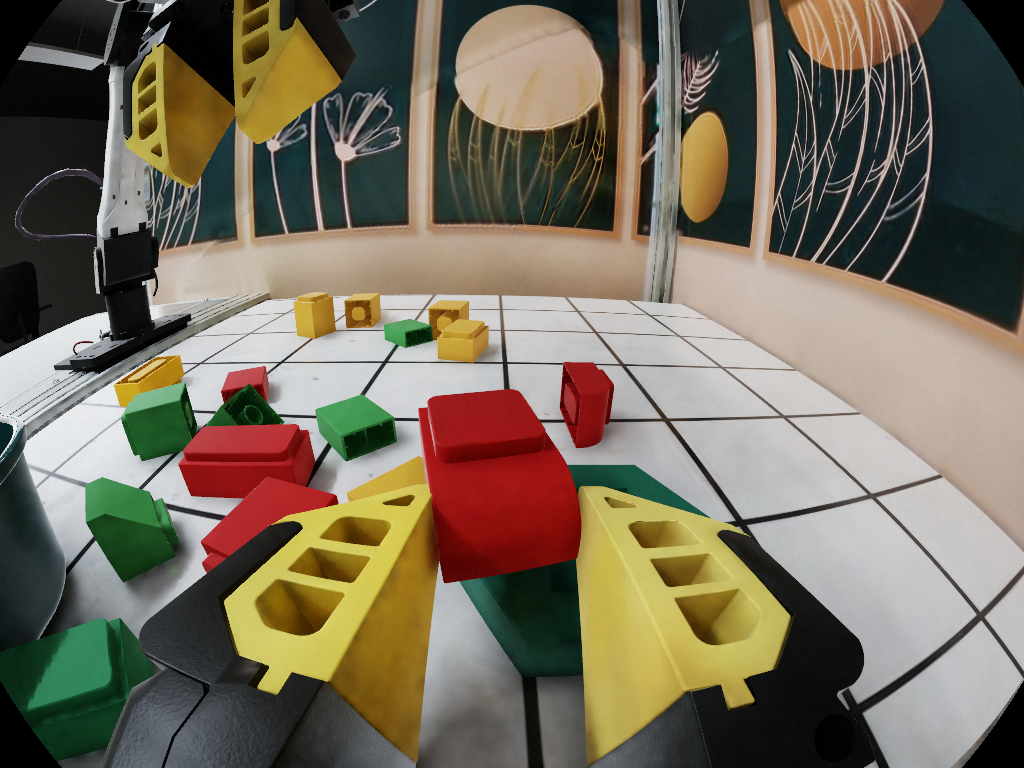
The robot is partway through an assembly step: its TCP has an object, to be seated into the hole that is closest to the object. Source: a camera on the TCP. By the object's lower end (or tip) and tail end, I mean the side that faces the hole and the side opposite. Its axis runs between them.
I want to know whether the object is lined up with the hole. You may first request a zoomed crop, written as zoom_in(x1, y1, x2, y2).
zoom_in(200, 208, 760, 768)
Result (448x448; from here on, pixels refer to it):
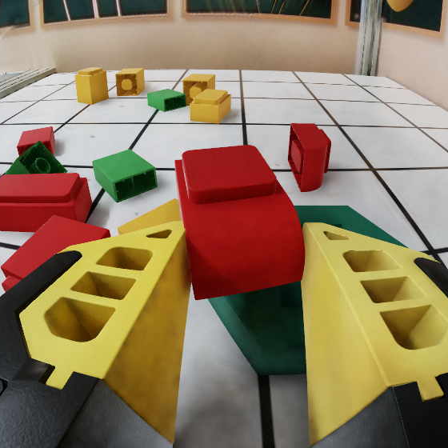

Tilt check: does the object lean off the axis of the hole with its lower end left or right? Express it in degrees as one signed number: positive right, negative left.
0

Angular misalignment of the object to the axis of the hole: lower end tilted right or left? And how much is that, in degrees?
0°

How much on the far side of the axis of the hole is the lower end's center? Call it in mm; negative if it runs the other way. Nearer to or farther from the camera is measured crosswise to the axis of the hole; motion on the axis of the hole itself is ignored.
-17.0

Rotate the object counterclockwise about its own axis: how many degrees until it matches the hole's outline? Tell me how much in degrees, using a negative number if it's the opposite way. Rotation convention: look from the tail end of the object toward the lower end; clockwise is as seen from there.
-16

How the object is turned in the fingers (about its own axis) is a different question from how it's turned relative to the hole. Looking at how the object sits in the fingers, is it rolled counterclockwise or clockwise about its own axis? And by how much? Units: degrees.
Counterclockwise, 16°

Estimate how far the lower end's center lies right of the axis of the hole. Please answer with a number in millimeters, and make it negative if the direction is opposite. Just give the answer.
-32.1
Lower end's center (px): (231, 238)
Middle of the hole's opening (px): (316, 260)
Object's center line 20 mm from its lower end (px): (231, 188)
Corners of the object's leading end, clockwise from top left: (178, 203), (257, 194), (303, 280), (194, 300)
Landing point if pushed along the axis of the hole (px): (232, 282)
